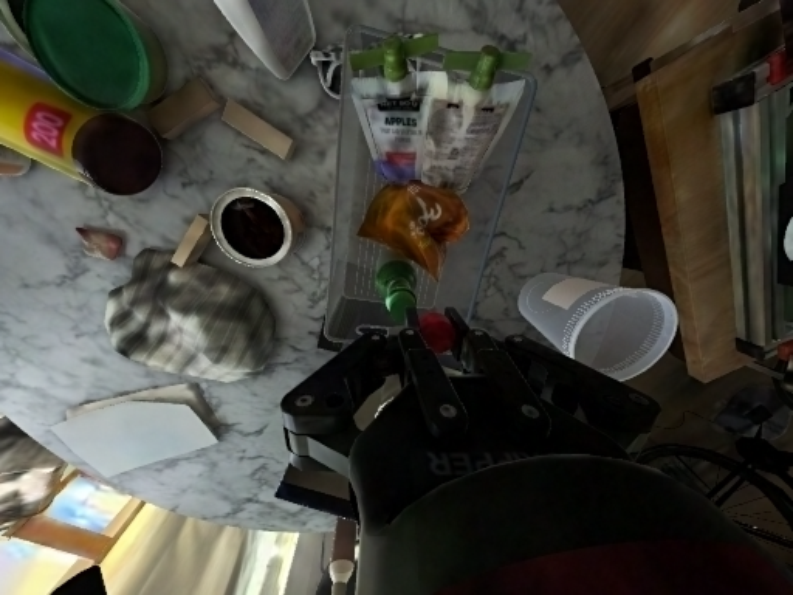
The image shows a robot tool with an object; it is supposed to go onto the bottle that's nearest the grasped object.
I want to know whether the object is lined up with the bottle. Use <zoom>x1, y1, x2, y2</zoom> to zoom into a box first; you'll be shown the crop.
<zoom>370, 230, 530, 390</zoom>
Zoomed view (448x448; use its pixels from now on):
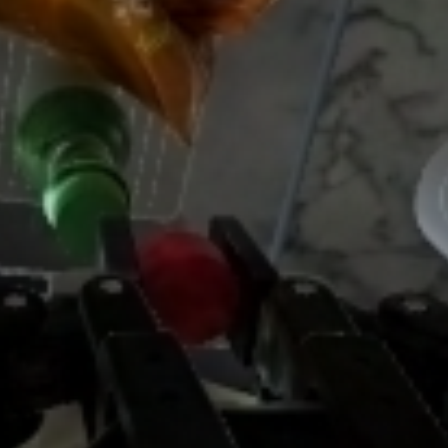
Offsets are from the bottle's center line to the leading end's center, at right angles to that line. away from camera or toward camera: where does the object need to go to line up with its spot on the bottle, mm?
toward camera, 7.3 mm
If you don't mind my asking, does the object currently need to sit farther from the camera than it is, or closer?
closer
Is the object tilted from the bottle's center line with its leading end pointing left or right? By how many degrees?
0.1 degrees right
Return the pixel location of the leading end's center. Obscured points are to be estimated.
(175, 276)
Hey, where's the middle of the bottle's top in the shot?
(93, 227)
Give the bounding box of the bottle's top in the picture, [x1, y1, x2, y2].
[55, 191, 132, 261]
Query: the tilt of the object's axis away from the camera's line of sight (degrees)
29.4
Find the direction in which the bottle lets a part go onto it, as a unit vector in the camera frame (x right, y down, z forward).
[-0.06, -0.33, 0.94]
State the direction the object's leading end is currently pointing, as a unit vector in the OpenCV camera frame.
[-0.06, -0.33, 0.94]
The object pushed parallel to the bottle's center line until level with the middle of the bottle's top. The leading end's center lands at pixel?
(154, 231)
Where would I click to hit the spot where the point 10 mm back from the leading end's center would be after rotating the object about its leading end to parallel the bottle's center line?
(184, 296)
